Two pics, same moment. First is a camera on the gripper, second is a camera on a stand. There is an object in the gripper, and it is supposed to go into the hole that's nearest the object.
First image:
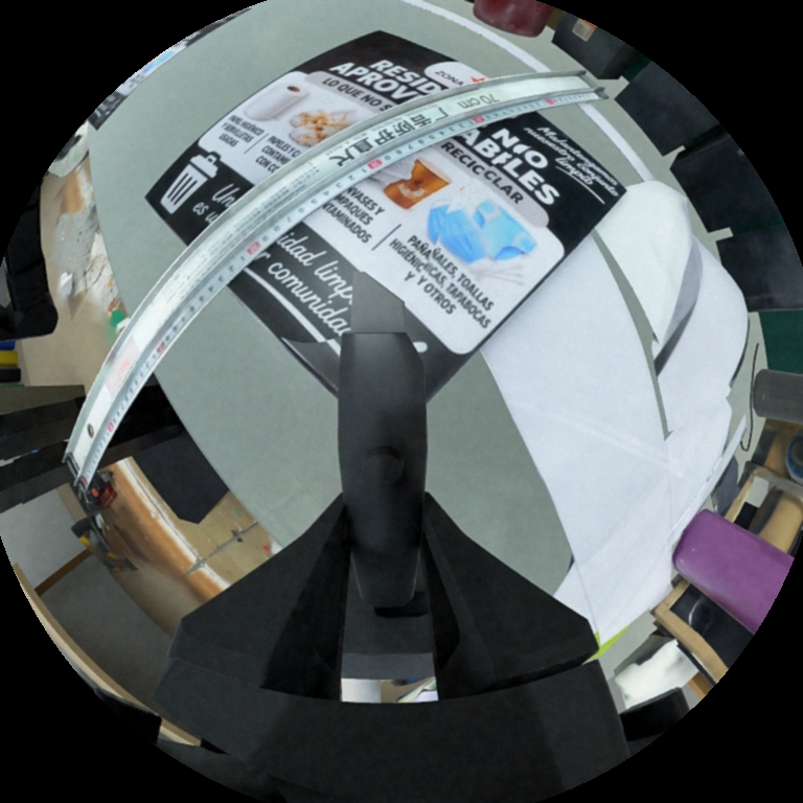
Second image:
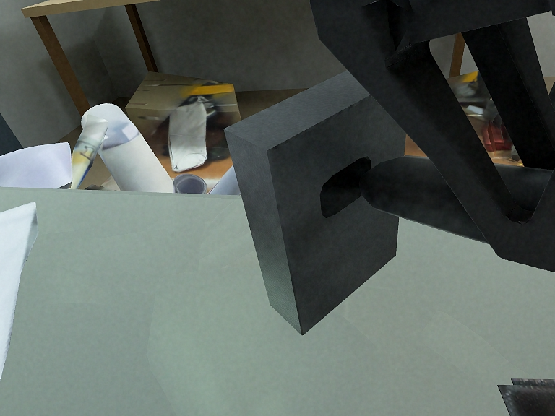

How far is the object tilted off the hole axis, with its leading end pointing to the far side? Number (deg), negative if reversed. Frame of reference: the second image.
9
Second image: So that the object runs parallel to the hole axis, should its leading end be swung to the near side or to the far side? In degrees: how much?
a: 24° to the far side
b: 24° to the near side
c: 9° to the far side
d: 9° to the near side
d
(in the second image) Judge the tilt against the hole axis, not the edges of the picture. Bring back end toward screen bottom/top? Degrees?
Toward screen bottom, 10°
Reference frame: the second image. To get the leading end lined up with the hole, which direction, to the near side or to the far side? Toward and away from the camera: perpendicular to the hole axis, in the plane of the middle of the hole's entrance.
Near side
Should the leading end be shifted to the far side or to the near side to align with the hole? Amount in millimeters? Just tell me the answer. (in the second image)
Near side, 3 mm
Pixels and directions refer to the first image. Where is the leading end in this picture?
(387, 598)
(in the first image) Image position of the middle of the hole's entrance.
(401, 603)
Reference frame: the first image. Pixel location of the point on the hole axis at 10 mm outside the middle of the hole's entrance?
(401, 591)
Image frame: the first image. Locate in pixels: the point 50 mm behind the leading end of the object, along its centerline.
(385, 534)
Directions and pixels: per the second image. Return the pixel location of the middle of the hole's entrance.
(346, 187)
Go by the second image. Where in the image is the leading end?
(374, 178)
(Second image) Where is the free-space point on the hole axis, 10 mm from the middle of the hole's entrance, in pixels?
(366, 196)
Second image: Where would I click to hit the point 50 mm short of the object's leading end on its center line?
(513, 206)
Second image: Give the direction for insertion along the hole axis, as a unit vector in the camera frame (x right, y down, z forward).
[-0.63, -0.41, 0.66]
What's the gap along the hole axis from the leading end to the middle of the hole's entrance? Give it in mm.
8 mm
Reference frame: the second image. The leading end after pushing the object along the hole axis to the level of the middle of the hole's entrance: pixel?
(359, 171)
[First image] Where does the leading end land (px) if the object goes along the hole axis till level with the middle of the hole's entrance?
(387, 609)
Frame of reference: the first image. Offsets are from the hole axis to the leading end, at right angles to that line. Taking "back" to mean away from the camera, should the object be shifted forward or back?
back
